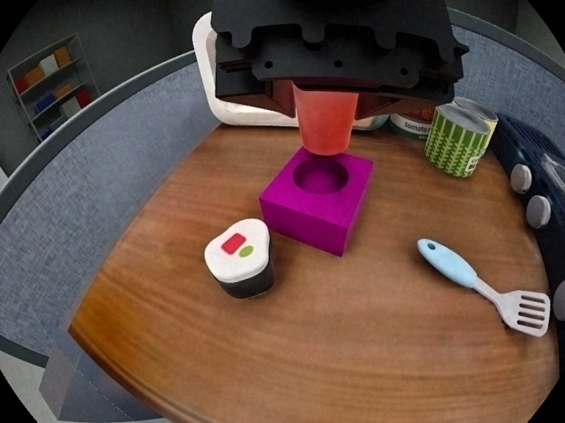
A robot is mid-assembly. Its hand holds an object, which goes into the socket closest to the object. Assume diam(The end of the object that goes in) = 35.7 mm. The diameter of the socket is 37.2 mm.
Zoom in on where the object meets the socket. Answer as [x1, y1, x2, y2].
[230, 40, 390, 200]
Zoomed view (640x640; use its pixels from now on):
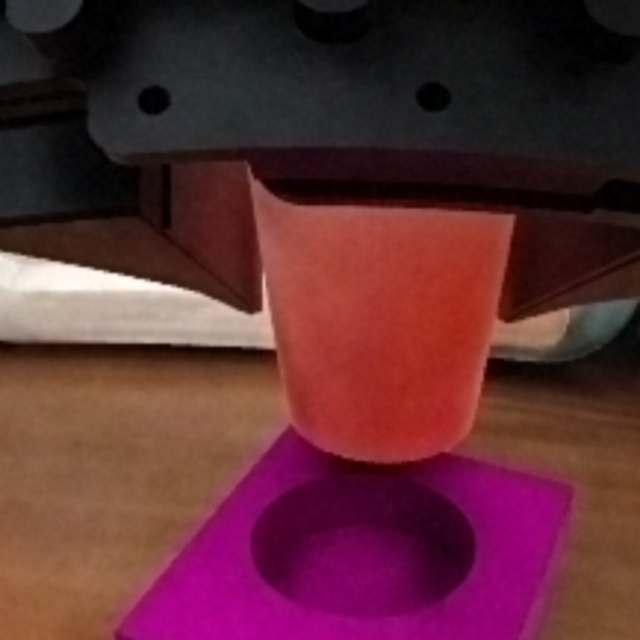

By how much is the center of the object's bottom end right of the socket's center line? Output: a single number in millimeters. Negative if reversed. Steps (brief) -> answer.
Leading end at (380, 420), socket at (363, 538)
Gap along the axis ≈ 7.0 mm
Pushed straight in, it lands at (380, 451)
Its miss has a component of 15.3 px right
Scale that way ≈ 5.73 px/mm
Offset = 15.3 / 5.73 = 2.7 mm
=> +2.7

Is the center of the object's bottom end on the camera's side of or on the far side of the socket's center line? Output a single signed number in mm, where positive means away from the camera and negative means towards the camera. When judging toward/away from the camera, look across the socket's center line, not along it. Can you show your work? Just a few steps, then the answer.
Leading end at (380, 420), socket at (363, 538)
Gap along the axis ≈ 7.0 mm
Pushed straight in, it lands at (380, 451)
Its miss has a component of 87.0 px away from the camera
Scale that way ≈ 3.38 px/mm
Offset = 87.0 / 3.38 = 25.7 mm
=> +25.7

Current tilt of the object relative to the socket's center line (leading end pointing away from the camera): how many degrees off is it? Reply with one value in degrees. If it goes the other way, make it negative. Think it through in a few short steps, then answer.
If it were straight, the object would be seen about 58° from end-on
It's seen about 60° from end-on
Its back end leans 60 - 58 = 2° away from the camera, so its leading end points towards the camera
=> -2

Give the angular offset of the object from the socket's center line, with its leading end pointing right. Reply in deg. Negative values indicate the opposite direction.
-1
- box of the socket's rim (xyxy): [250, 473, 476, 617]
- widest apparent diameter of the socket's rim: 226 px
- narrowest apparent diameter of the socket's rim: 143 px
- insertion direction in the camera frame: [0.10, 0.66, 0.75]
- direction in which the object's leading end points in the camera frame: [0.09, 0.69, 0.72]
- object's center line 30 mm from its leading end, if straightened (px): (381, 267)
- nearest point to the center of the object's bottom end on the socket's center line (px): (363, 504)
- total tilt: 2 deg
